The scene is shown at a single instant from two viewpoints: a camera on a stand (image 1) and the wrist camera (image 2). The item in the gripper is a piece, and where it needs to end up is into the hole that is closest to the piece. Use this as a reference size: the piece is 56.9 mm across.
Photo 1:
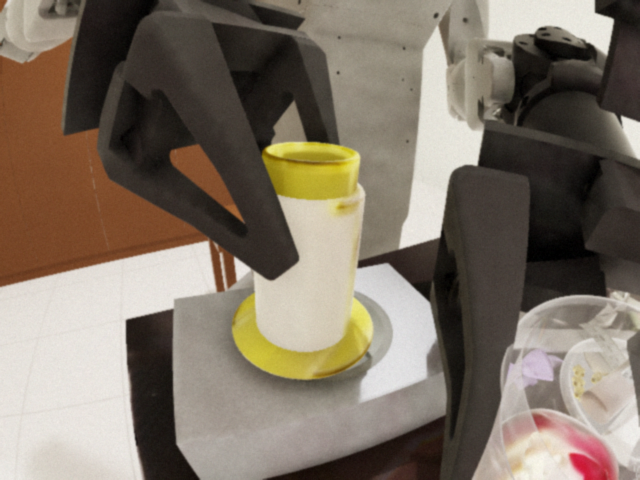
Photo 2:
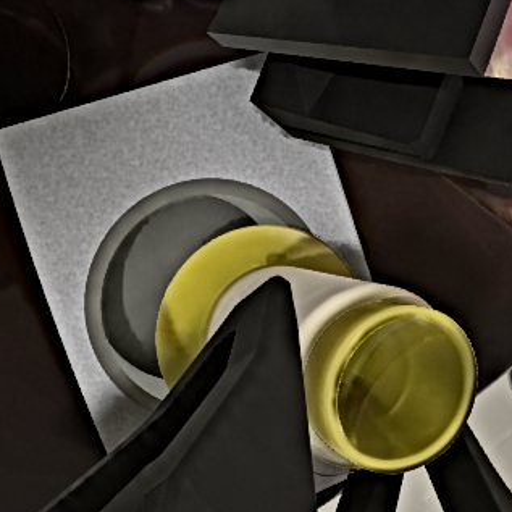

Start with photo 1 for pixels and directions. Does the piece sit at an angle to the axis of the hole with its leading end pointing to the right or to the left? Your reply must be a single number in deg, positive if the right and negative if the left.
-3
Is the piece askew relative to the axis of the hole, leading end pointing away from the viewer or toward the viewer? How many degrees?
Away, 2°
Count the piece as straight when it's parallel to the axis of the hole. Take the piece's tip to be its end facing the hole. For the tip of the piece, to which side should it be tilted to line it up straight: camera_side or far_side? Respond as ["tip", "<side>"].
["tip", "camera_side"]
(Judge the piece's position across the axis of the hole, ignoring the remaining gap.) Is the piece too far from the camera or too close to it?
Too close to the camera, by 11.4 mm.
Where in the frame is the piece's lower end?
(302, 324)
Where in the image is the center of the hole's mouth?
(318, 324)
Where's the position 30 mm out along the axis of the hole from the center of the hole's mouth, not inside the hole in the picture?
(320, 268)
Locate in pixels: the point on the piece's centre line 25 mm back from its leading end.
(305, 273)
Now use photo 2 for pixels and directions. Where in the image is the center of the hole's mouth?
(212, 304)
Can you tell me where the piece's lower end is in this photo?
(265, 334)
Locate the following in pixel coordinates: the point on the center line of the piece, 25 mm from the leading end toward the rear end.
(304, 349)
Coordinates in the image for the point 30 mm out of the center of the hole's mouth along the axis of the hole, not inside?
(245, 325)
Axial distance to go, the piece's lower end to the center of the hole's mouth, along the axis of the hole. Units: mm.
10.0 mm
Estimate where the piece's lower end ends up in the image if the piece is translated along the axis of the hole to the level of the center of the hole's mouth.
(254, 327)
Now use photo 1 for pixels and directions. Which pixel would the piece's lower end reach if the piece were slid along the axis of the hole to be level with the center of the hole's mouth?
(303, 342)
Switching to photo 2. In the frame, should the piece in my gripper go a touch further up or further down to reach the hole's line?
up
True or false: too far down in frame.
True
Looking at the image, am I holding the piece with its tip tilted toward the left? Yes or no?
Yes
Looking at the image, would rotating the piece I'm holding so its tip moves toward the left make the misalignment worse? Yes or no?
Yes
